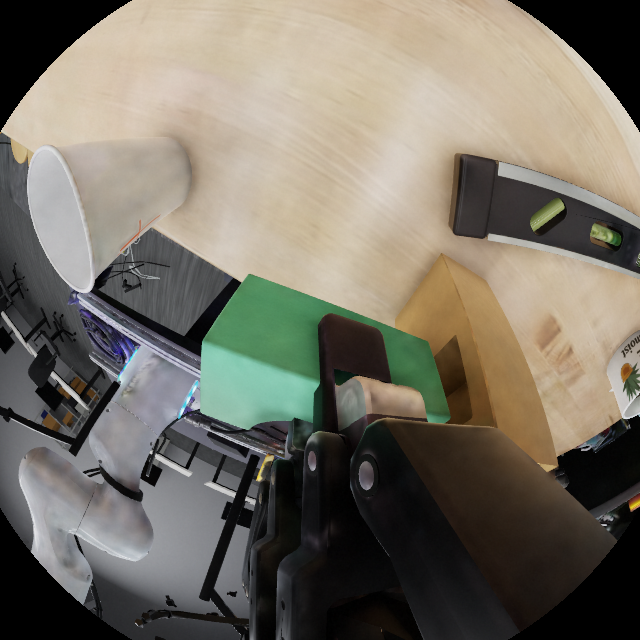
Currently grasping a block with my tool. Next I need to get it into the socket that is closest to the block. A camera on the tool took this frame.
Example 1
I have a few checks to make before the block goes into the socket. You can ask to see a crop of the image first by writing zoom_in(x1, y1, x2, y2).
zoom_in(190, 250, 580, 640)
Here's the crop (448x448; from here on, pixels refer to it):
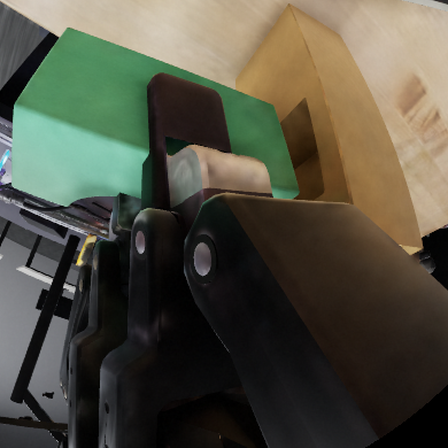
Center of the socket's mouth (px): (277, 170)
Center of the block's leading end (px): (253, 176)
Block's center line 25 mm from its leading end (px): (189, 158)
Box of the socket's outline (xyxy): [243, 96, 325, 239]
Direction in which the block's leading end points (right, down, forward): [0.93, 0.34, 0.14]
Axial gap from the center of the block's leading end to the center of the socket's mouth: 7 mm
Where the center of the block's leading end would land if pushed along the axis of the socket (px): (268, 182)
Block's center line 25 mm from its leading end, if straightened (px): (189, 153)
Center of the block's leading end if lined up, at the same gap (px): (261, 164)
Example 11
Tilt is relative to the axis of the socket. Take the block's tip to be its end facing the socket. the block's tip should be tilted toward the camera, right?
yes
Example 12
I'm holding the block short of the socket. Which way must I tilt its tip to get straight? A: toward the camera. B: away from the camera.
A
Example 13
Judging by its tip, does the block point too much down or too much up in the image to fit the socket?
up
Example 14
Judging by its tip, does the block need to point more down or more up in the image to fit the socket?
down
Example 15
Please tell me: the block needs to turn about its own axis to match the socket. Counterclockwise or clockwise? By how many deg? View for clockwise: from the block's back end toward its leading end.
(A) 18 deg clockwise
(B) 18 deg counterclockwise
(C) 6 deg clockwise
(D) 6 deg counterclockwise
C
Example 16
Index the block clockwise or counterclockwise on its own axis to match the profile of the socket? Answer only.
Clockwise
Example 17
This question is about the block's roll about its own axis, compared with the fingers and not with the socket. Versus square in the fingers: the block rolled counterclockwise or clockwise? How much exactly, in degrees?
7 deg counterclockwise
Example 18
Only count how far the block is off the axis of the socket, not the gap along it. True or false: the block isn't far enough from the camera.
False
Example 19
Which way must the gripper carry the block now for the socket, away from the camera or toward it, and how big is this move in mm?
Toward the camera, 2 mm.
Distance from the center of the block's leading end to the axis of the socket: 6 mm
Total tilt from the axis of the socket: 6 deg
